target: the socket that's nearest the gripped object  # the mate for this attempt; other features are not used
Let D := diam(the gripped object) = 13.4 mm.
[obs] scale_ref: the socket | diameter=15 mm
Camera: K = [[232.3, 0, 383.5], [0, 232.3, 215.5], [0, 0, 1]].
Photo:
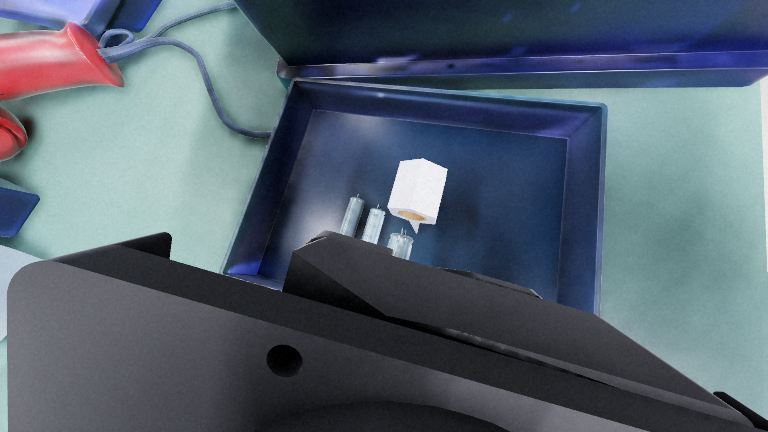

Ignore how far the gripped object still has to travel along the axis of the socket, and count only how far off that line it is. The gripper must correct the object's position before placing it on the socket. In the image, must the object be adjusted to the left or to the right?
To the right
